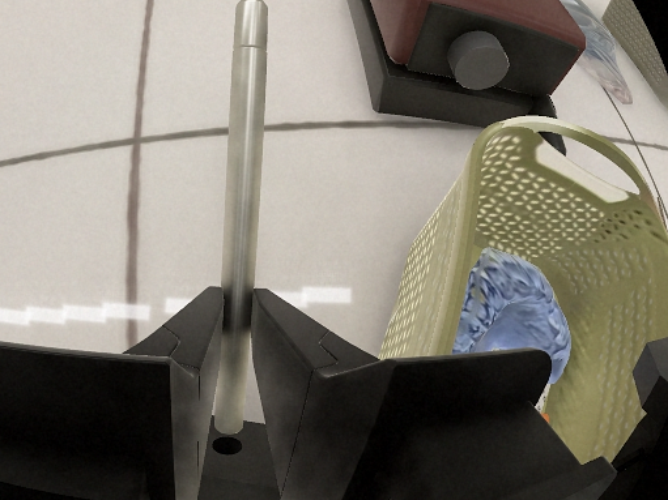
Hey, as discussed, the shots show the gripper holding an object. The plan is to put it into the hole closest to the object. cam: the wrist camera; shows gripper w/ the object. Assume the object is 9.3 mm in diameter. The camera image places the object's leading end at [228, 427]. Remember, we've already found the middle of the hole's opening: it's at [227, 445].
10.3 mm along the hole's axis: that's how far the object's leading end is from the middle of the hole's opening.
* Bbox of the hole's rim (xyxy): [212, 436, 242, 455]
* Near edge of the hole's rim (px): [226, 455]
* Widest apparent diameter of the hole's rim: 30 px
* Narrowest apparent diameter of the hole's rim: 18 px
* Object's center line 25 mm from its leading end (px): [232, 362]
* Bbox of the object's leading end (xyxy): [214, 419, 242, 436]
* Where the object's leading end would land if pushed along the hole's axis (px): [226, 450]

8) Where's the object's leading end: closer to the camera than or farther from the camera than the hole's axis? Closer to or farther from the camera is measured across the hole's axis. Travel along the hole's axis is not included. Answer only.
Closer

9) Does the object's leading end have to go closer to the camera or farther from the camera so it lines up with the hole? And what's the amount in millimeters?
3 mm farther

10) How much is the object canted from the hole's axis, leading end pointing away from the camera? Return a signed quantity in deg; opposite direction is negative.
1

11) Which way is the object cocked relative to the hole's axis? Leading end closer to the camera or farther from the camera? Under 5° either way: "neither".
neither
